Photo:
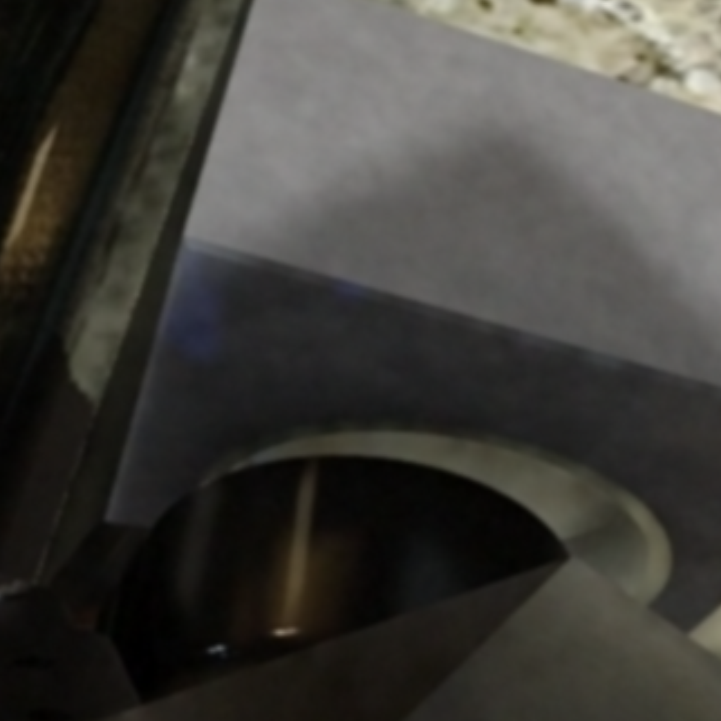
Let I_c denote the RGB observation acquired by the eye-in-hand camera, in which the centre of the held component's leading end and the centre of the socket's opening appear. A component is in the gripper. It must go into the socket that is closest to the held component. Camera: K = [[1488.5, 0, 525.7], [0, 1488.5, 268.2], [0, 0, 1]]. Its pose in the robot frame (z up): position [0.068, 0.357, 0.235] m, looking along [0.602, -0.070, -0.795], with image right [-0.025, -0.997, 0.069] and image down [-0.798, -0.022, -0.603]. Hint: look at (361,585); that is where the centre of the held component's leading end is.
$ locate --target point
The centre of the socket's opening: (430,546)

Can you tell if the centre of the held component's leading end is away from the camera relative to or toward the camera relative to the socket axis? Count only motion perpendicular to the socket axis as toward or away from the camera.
Toward
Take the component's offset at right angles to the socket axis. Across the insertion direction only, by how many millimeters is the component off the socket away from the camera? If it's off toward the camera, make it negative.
-7.0 mm
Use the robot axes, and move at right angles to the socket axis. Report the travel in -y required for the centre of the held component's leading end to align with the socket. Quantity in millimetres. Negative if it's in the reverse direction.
6.2
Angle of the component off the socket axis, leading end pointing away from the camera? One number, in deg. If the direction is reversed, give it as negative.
8
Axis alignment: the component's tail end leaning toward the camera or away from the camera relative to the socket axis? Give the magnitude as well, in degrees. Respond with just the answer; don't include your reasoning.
Toward, 8°
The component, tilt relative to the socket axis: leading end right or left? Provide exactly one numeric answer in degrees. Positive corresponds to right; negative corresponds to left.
-4
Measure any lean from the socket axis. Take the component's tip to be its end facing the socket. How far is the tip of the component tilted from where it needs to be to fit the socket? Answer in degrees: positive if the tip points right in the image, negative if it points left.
-4°
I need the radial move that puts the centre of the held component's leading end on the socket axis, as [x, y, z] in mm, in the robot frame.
[-0.7, -6.2, -7.4]
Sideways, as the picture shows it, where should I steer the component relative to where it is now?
Further right
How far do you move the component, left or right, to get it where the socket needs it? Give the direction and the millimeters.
6.7 mm right
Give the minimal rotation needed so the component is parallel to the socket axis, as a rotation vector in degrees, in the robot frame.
[-1, -8, -4]
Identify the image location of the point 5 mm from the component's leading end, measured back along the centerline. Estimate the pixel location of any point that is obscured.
(357,627)
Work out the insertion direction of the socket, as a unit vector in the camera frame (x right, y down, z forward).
[0.09, -0.79, 0.61]
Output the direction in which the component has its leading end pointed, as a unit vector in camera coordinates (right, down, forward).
[0.01, -0.70, 0.71]
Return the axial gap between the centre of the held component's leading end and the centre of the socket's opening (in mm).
9.2 mm
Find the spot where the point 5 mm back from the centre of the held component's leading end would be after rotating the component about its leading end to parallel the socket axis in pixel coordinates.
(353,630)
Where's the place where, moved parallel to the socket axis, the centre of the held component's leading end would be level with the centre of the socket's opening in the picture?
(375,508)
